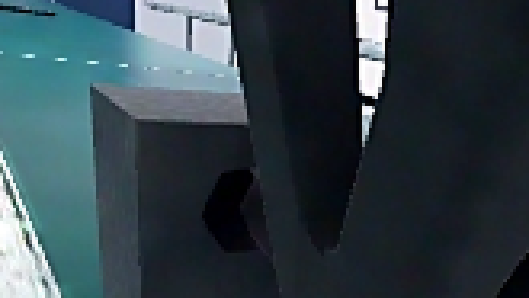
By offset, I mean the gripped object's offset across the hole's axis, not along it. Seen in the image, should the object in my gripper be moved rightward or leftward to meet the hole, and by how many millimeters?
Leftward, 2.9 mm

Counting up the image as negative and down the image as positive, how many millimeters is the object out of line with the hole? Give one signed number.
-1.3 mm

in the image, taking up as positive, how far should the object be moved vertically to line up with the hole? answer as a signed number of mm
-1.3 mm

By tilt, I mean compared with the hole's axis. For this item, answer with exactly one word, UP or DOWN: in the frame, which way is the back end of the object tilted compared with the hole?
DOWN

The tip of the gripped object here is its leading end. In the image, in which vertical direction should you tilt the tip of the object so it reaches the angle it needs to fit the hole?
Down

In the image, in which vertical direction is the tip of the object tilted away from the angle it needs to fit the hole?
Up
